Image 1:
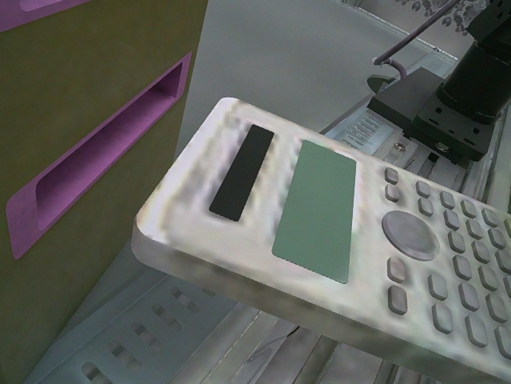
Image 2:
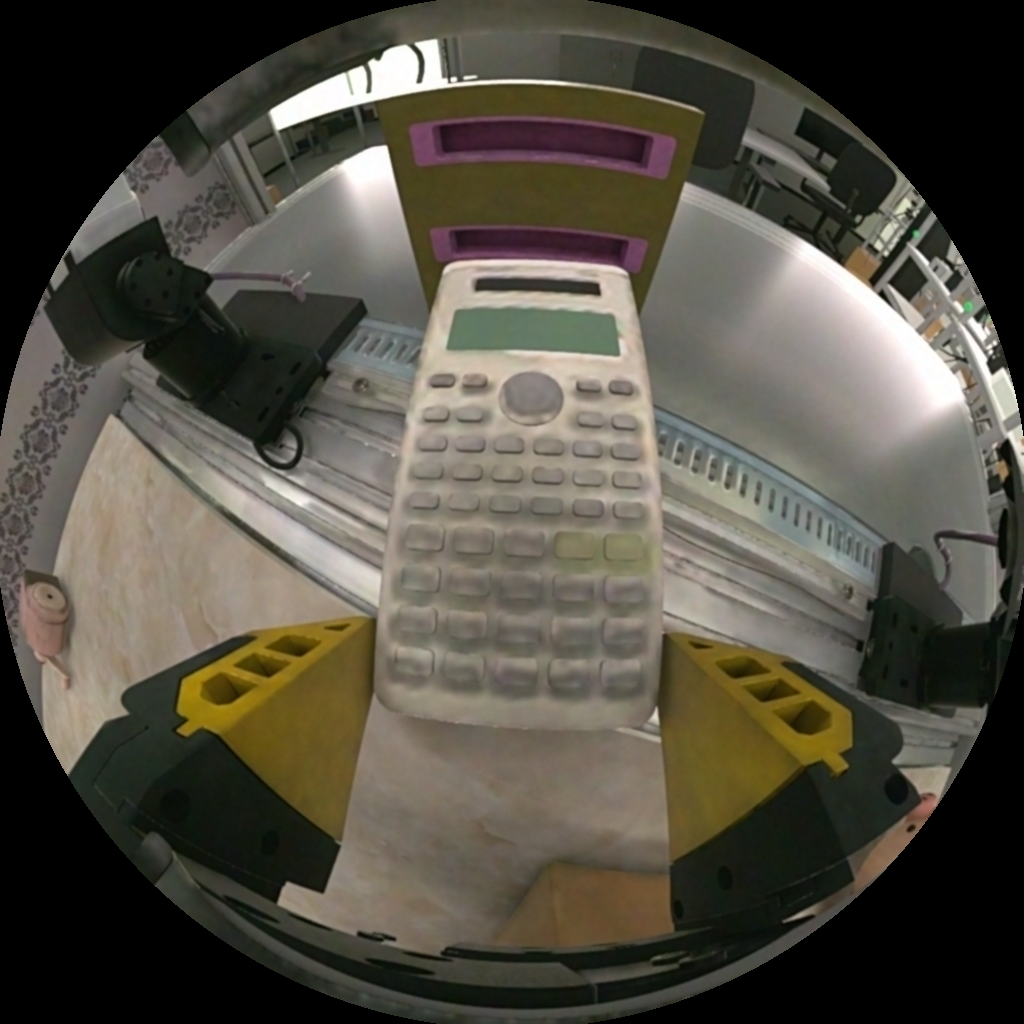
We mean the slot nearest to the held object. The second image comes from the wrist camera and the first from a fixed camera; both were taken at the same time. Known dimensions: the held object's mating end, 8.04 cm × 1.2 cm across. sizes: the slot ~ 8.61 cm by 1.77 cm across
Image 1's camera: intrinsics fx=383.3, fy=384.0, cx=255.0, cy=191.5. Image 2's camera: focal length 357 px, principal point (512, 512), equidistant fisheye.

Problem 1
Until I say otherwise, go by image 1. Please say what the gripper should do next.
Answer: It's lined up and straight, so slide it straight in.
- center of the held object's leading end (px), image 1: (183, 157)
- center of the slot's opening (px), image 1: (126, 128)
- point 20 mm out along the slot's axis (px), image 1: (182, 152)
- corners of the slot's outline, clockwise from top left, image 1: (34, 183), (183, 60), (175, 99), (39, 233)
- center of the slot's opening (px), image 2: (538, 244)
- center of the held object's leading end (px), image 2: (536, 269)
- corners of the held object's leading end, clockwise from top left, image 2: (451, 260), (621, 265), (616, 285), (455, 280)
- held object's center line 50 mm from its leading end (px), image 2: (533, 345)
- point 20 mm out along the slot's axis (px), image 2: (537, 265)
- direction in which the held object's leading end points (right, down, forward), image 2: [0.06, -0.96, 0.28]
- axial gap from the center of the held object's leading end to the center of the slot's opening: 20.5 mm
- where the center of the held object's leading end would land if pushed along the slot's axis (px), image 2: (537, 247)
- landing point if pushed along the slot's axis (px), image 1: (126, 132)
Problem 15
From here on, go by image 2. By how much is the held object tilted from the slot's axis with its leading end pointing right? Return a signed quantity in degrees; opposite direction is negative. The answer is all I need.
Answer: -1
